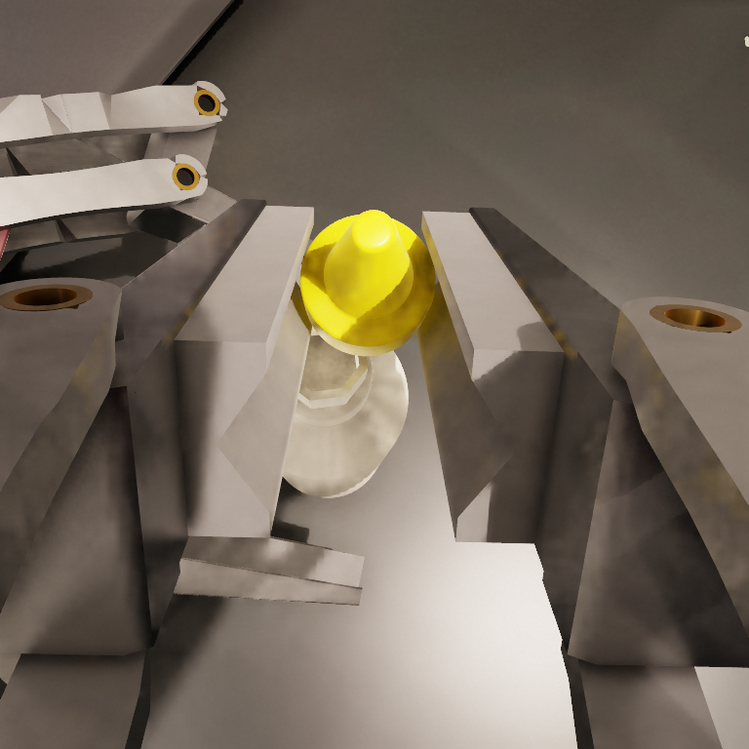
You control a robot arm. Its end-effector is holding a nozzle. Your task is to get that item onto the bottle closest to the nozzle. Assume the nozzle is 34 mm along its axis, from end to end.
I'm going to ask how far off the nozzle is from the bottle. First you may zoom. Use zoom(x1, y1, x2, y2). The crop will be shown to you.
zoom(210, 90, 520, 400)
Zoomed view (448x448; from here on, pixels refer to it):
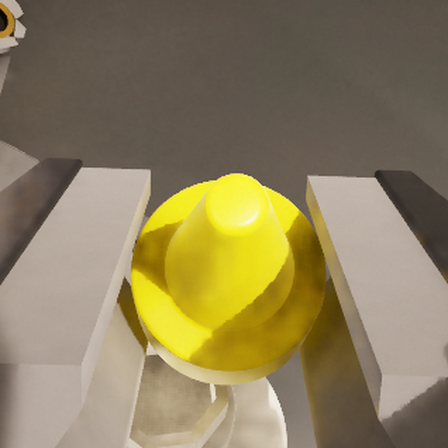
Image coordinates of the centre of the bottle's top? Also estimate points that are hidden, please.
[162, 383]
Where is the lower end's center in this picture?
[226, 297]
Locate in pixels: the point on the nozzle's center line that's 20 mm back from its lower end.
[231, 249]
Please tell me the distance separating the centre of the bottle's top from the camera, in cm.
12.2 cm
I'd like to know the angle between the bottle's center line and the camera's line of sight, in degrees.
13.1
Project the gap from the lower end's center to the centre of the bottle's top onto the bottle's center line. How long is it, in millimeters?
Unclear when looking along the axis: roughly 0 to 11 mm. A side view would help.
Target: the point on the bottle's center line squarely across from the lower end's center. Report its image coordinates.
[161, 373]
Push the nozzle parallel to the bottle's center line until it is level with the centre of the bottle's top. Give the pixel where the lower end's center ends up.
[224, 310]
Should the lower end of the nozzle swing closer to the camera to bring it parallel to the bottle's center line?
yes
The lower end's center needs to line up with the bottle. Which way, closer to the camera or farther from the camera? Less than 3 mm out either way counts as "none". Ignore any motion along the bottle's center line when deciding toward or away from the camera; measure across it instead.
closer
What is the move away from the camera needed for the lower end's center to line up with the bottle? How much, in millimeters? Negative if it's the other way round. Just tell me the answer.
-9.1
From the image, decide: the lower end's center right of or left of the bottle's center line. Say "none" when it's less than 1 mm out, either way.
right
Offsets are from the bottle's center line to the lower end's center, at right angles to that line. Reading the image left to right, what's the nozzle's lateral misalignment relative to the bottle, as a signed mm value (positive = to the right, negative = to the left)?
+6.6 mm
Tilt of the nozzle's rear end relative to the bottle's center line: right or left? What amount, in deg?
0.8 degrees left
